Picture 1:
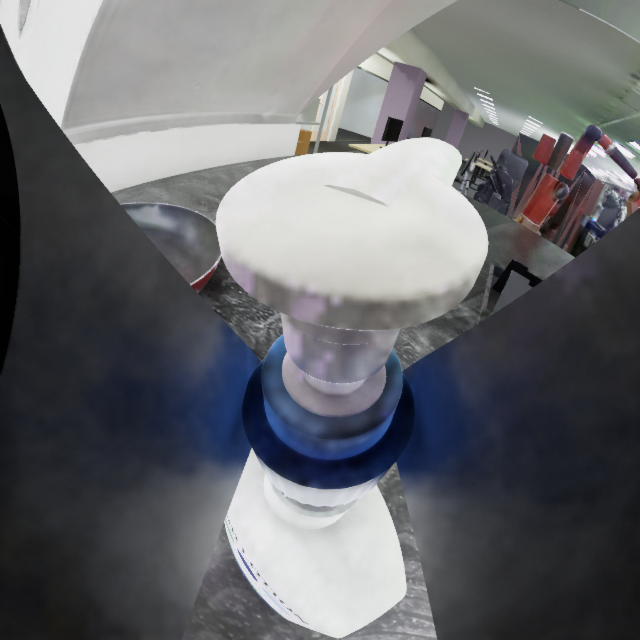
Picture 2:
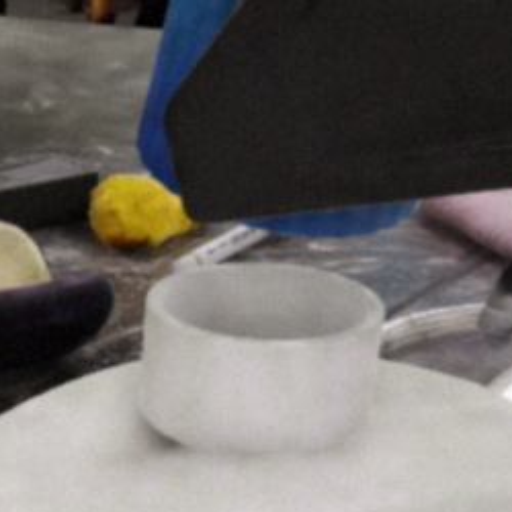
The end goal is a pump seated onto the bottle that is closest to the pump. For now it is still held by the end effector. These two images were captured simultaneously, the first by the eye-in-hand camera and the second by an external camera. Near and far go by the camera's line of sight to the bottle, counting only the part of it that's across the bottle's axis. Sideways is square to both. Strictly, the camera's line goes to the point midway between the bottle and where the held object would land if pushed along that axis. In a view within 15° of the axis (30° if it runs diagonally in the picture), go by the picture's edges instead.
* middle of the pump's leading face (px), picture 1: [325, 441]
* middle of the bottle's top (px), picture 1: [317, 470]
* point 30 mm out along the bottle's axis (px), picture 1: [351, 409]
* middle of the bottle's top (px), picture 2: [262, 299]
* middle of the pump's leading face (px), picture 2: [275, 168]
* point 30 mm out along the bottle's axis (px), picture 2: [292, 25]
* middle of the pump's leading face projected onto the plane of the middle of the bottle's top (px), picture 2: [260, 305]
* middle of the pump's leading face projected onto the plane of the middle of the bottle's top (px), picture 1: [311, 469]
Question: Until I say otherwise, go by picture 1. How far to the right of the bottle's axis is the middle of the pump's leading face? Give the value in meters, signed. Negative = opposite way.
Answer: -0.0017
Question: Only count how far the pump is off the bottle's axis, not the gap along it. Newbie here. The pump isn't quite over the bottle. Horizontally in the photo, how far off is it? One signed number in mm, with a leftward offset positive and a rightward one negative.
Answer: +1.7 mm
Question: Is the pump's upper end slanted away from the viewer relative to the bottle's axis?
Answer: no
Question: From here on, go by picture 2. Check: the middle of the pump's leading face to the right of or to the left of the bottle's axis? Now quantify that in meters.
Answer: 0.0002 m left
